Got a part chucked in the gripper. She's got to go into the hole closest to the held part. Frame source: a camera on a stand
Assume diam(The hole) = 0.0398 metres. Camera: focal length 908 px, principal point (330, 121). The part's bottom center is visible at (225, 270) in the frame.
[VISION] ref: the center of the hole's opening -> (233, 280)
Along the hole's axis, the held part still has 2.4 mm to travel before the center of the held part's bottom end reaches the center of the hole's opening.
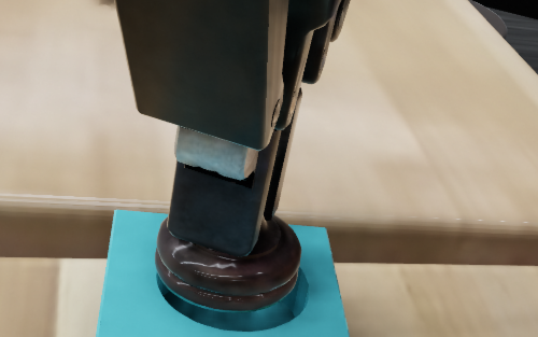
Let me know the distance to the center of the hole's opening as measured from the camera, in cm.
24.0 cm
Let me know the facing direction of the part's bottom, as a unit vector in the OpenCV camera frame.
[-0.19, 0.88, 0.43]
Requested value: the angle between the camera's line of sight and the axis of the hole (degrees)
53 degrees
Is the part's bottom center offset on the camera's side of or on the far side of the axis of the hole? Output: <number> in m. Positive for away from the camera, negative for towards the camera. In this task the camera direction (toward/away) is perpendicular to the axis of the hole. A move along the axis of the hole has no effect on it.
0.0006
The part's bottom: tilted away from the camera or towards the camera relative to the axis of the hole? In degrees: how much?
0 degrees
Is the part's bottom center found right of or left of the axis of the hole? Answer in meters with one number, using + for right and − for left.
-0.0024
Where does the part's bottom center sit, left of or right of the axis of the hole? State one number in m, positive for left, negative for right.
0.0024
